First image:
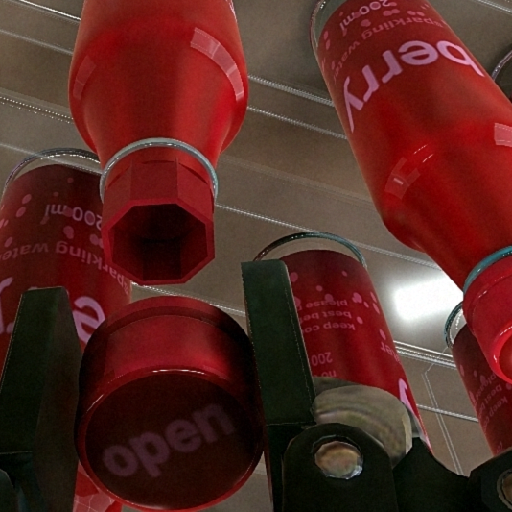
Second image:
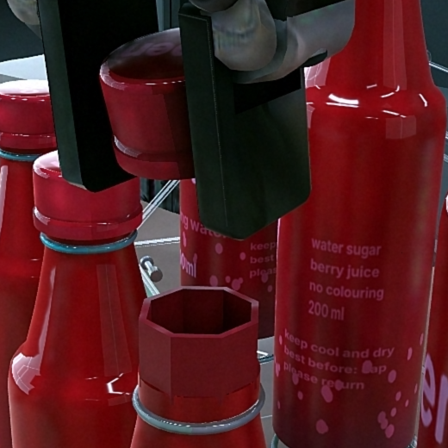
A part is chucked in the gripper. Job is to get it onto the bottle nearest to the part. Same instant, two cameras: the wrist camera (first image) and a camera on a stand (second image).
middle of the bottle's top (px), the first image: (158, 243)
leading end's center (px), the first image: (169, 373)
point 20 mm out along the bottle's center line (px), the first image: (158, 314)
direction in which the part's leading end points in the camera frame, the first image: [0.00, -0.38, 0.93]
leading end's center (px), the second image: (196, 140)
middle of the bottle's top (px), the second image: (200, 310)
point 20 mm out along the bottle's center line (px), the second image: (200, 213)
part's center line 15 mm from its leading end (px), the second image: (179, 63)
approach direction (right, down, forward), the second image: [-0.05, 0.93, 0.37]
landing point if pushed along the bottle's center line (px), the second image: (195, 307)
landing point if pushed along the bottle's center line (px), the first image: (167, 245)
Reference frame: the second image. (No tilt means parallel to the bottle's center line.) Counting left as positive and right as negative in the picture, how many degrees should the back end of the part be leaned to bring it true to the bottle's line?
-11.0°
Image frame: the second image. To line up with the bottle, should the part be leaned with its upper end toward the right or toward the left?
Its upper end should be leaned toward the right.
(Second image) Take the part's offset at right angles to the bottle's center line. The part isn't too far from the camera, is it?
Yes, it is.
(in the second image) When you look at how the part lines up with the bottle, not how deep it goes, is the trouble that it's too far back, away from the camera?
Yes
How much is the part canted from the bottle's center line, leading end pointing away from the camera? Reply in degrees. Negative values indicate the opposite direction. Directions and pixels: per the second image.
9.1
